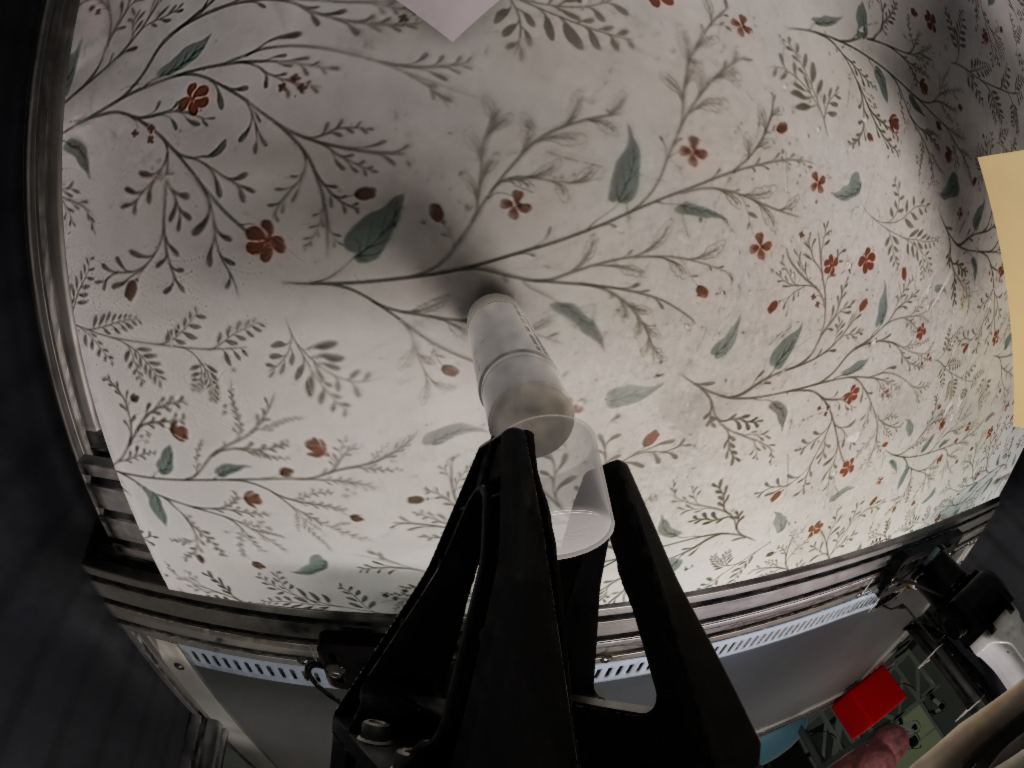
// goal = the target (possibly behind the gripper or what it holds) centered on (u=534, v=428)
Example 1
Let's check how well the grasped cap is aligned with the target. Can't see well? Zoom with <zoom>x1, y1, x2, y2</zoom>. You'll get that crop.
<zoom>460, 350, 670, 560</zoom>
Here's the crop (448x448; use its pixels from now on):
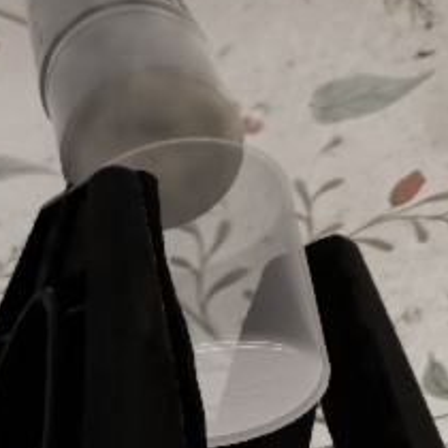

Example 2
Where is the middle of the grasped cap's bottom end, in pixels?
[181, 209]

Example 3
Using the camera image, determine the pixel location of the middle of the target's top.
[159, 167]

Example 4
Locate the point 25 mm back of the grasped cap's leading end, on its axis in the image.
[211, 400]

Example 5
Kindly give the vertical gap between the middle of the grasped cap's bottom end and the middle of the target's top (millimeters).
5.9 mm

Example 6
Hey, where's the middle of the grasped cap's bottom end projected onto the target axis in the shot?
[169, 192]

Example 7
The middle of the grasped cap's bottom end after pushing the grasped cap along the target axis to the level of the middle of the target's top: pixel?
[171, 183]

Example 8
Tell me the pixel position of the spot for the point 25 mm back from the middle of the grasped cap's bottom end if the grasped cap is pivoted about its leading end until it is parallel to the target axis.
[234, 350]

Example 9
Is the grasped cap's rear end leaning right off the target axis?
No

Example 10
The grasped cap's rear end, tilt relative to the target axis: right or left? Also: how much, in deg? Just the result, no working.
Left, 9°

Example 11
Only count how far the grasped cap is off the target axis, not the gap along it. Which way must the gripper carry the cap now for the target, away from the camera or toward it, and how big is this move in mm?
Toward the camera, 2.9 mm.

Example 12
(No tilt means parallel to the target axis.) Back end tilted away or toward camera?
away

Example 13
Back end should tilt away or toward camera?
toward

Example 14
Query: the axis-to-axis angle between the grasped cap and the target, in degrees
19°
